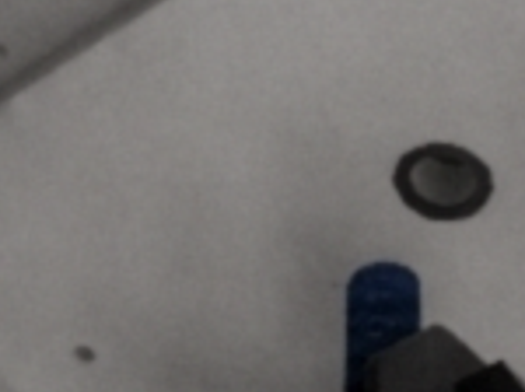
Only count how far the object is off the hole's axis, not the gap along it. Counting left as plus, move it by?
-3.8 mm
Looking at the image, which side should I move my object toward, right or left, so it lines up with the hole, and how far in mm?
Right, 3.8 mm
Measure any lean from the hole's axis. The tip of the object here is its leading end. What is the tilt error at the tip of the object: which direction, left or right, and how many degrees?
Left, 11°
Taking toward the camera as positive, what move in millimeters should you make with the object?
-6.9 mm
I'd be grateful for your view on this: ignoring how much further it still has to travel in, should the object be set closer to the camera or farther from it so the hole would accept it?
farther
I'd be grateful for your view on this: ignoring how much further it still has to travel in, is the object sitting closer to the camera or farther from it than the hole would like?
closer
